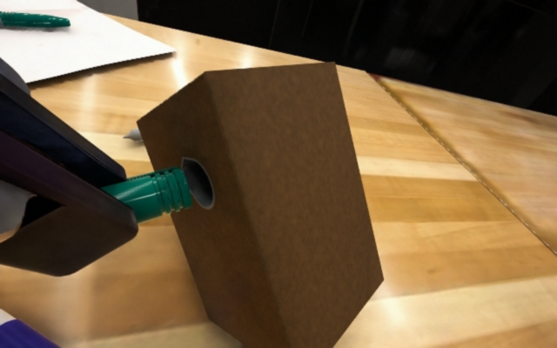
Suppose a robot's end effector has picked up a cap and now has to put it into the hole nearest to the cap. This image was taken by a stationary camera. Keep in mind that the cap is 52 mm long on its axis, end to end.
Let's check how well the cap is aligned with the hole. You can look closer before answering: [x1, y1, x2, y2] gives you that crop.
[120, 130, 240, 250]
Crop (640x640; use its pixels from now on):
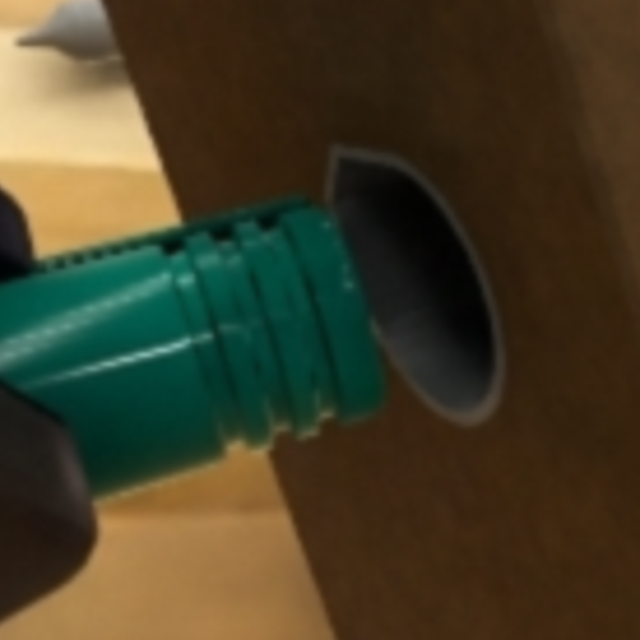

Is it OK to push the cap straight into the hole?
No. Tilt the cap's tail end 4° toward the bottom of the picture and 14° to the near side, pivoting on its leading end. Then push it straight in.

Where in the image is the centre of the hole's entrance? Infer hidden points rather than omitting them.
[409, 277]

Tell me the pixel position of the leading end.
[349, 297]

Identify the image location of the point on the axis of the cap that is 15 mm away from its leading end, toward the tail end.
[53, 384]

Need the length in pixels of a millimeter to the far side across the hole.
7.4

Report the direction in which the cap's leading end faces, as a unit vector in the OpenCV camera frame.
[0.85, -0.27, 0.45]

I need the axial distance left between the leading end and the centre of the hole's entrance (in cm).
0.4 cm

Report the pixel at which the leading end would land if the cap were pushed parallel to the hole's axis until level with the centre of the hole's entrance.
[410, 275]

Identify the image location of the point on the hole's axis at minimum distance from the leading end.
[349, 300]
